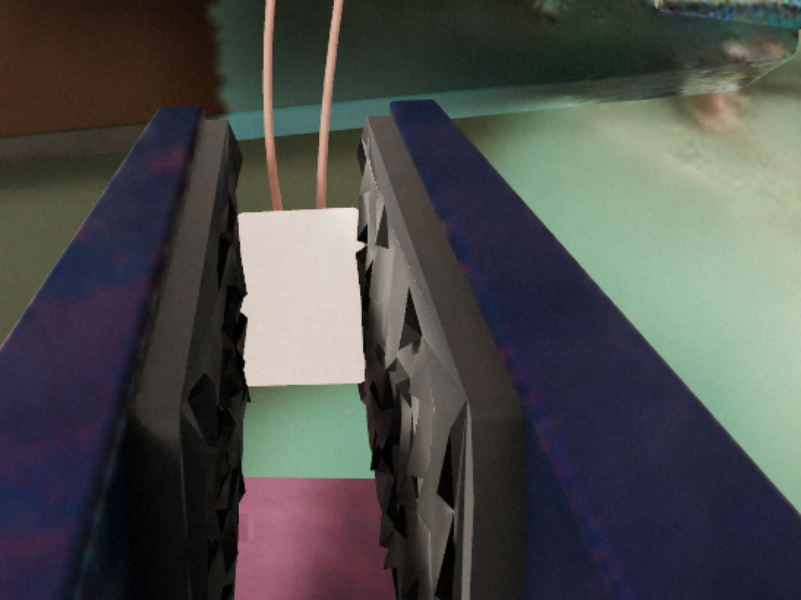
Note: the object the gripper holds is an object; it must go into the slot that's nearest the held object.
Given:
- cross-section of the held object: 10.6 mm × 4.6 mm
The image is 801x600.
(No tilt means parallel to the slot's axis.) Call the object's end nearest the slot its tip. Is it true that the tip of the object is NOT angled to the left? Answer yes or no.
yes
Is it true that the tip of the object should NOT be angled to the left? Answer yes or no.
no
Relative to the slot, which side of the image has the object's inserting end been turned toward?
Right
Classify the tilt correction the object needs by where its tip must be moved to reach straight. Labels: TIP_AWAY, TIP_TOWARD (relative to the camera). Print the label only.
TIP_AWAY
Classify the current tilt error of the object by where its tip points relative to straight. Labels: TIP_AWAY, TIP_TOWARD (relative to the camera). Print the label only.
TIP_TOWARD
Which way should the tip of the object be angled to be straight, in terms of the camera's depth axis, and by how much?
Away from the camera, 19°
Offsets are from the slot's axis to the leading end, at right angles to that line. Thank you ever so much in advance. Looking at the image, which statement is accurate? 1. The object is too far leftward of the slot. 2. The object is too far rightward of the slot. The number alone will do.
2
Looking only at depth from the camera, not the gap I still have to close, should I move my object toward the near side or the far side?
Toward the far side.
